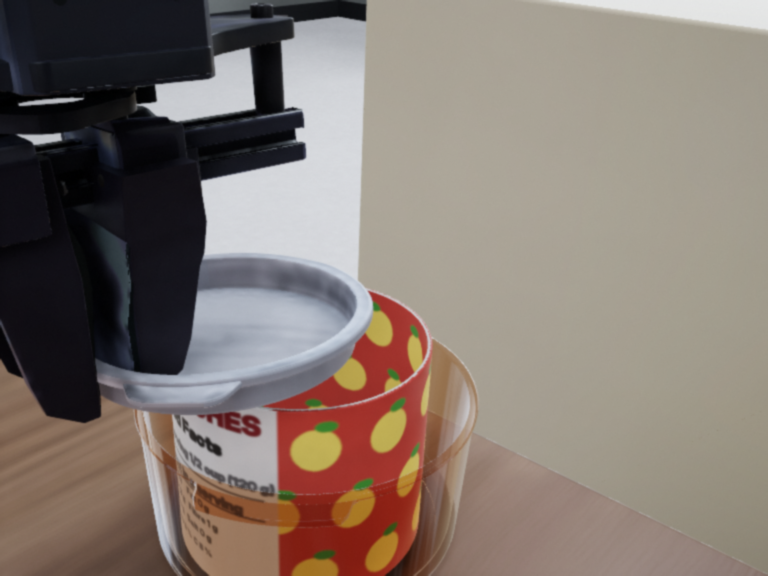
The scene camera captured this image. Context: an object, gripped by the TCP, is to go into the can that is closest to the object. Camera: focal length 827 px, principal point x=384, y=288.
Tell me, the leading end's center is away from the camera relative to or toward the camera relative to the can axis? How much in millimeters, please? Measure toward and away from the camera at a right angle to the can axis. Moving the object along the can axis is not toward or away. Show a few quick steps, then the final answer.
Leading end at x=219, y=345, can at x=301, y=336
Gap along the axis ≈ 5.2 mm
Pushed straight in, it lands at x=220, y=365
Its miss has a component of 26.1 px toward the camera
Scale that way ≈ 2.25 px/mm
Offset = 26.1 / 2.25 = 11.6 mm
Answer: toward, 11.6 mm

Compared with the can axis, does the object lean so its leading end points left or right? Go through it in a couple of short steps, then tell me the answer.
Leading end at x=219, y=345
10 mm back along its center line: x=215, y=302
If it were straight, that would be at x=217, y=304
The difference has a component of 2.3 px left
At about 4.8 px/mm, that's 2.3 / 4.8 = 0.5 mm
Its rear end leans asin(0.5 / 10) = 3° that way, so its leading end points right
Answer: right

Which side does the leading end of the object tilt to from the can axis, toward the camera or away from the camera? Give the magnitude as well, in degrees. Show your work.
If it were straight, the object would be seen about 60° from end-on
It's seen about 64° from end-on
Its rear end leans 64 - 60 = 4° away from the camera, so its leading end points toward the camera
Answer: toward, 4°
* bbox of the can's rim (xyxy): [172, 281, 427, 407]
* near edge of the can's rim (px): x=309, y=409
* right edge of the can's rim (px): x=426, y=332
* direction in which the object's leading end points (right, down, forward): [0.01, 0.92, 0.39]
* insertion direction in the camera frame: [-0.04, 0.90, 0.44]
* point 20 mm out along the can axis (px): x=301, y=259
